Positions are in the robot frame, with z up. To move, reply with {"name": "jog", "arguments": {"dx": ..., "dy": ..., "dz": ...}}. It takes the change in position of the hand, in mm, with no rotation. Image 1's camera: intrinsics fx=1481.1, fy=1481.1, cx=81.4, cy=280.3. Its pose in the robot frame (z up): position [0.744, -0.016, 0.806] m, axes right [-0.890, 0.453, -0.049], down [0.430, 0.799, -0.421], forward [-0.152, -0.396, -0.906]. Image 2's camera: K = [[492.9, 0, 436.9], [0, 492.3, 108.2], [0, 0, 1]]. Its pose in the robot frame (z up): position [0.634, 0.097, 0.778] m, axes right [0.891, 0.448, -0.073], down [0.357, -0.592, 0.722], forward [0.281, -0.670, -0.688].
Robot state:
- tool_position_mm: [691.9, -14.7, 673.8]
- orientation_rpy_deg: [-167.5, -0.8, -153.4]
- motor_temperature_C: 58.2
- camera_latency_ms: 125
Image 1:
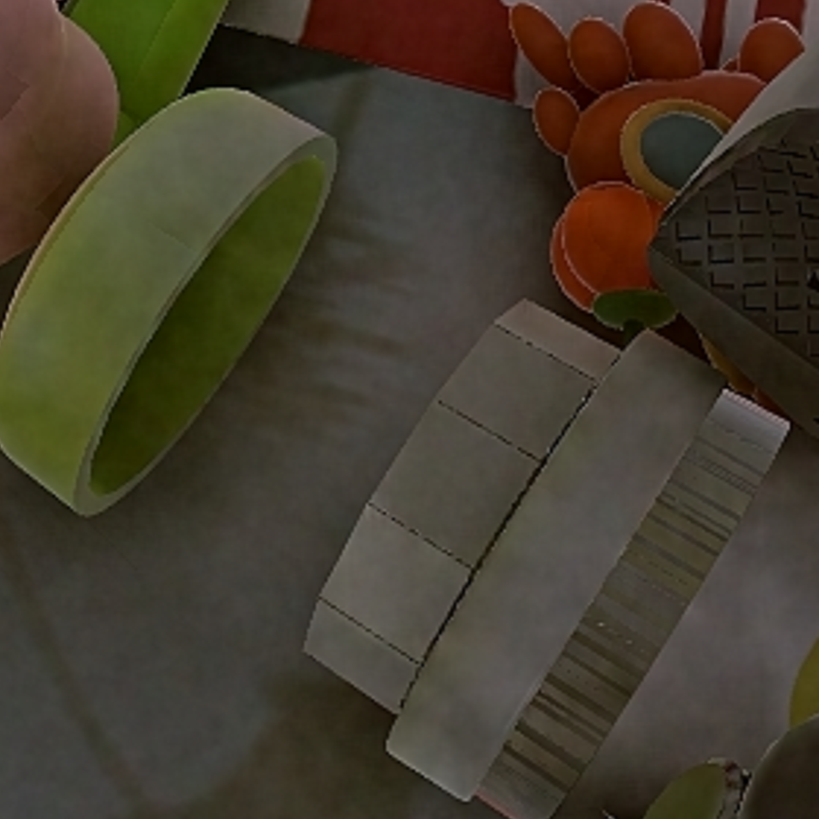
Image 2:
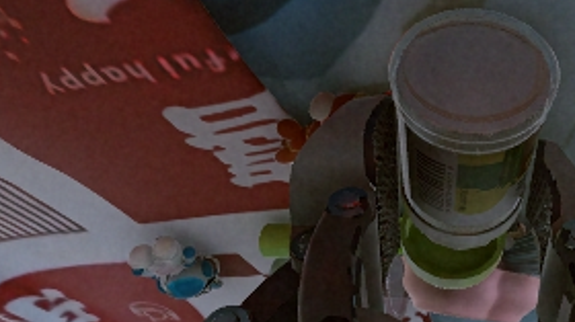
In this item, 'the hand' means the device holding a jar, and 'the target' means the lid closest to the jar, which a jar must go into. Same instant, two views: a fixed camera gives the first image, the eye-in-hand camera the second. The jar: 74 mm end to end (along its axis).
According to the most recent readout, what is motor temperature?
58.2 C
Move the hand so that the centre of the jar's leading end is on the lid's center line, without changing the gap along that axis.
{"name": "jog", "arguments": {"dx": -1.6, "dy": -0.8, "dz": -2.4}}
